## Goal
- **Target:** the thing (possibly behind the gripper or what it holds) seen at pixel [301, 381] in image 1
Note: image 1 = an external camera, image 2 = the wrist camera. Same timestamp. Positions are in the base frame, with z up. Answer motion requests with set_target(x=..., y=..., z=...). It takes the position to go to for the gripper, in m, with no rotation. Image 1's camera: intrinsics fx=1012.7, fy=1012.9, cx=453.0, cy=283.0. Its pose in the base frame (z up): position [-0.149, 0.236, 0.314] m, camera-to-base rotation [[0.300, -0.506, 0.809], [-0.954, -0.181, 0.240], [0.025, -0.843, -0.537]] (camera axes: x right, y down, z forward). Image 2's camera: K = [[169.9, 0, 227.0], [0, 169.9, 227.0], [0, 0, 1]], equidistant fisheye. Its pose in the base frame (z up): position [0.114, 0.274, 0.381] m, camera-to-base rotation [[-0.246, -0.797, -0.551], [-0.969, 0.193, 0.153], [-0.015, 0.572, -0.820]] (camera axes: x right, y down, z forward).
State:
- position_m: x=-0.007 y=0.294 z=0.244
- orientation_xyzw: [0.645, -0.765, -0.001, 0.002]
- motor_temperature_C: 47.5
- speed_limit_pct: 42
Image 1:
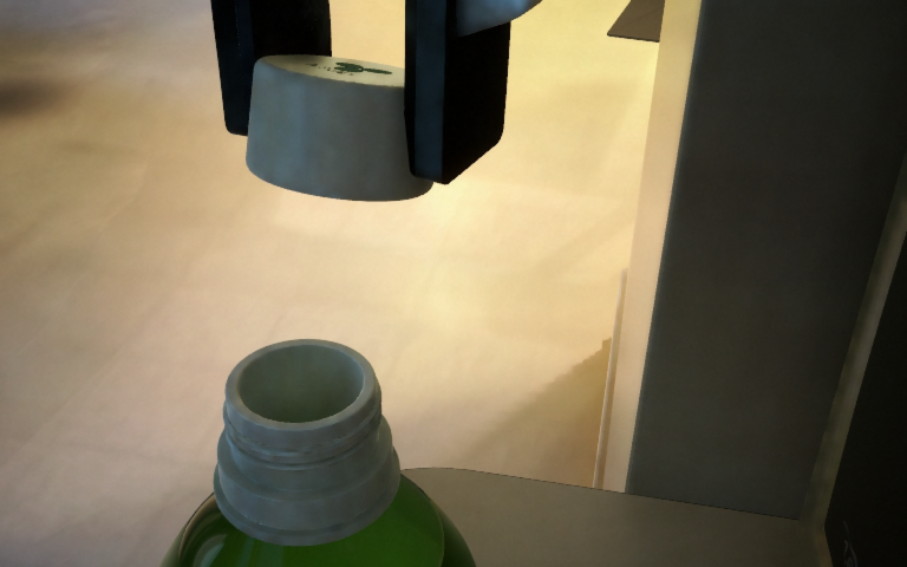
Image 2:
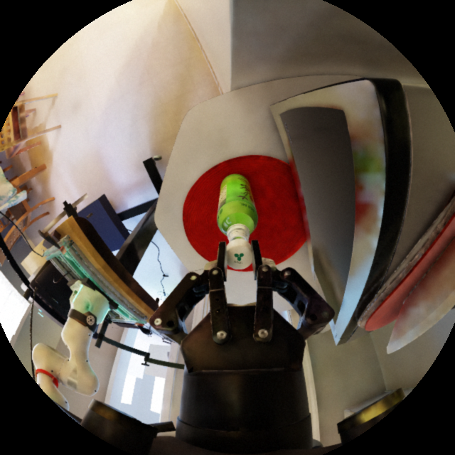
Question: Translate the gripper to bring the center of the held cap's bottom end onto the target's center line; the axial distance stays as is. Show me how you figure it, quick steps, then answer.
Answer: Now at x=-0.007 y=0.294 z=0.244
Move by x=-0.015 y=0.002 z=0.000
x: -0.007 - 0.015 = -0.022
y: 0.294 + 0.002 = 0.296
z: 0.244 + 0.000 = 0.244
Answer: set_target(x=-0.022, y=0.296, z=0.244)
